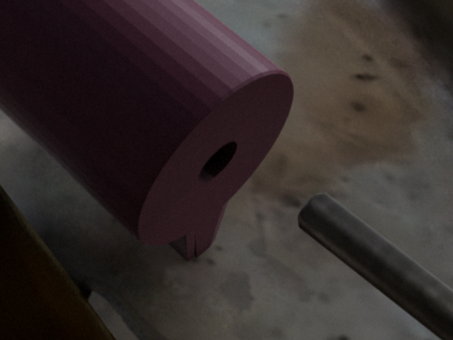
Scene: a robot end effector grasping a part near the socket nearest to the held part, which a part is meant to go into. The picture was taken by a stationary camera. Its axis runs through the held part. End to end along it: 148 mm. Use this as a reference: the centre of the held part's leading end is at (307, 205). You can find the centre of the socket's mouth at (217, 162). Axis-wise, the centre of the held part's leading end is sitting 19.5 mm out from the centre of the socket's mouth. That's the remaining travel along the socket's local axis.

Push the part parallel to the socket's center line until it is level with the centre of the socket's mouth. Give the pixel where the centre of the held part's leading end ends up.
(225, 136)
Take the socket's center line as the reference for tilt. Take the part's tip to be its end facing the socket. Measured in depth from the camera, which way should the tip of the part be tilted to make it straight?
Away from the camera
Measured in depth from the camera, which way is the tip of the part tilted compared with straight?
Toward the camera
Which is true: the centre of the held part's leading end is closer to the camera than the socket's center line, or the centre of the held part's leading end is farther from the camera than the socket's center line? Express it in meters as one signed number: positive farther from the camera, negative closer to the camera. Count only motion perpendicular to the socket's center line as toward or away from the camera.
-0.006
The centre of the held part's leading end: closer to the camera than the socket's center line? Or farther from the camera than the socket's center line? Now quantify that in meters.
0.006 m closer
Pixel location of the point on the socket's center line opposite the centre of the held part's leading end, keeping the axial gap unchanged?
(297, 230)
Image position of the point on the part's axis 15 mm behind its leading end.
(376, 263)
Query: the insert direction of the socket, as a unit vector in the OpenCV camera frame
[-0.66, -0.61, 0.43]
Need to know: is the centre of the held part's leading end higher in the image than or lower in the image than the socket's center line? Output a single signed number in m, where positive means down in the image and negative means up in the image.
-0.004
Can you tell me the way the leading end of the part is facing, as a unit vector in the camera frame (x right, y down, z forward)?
[-0.69, -0.61, 0.38]
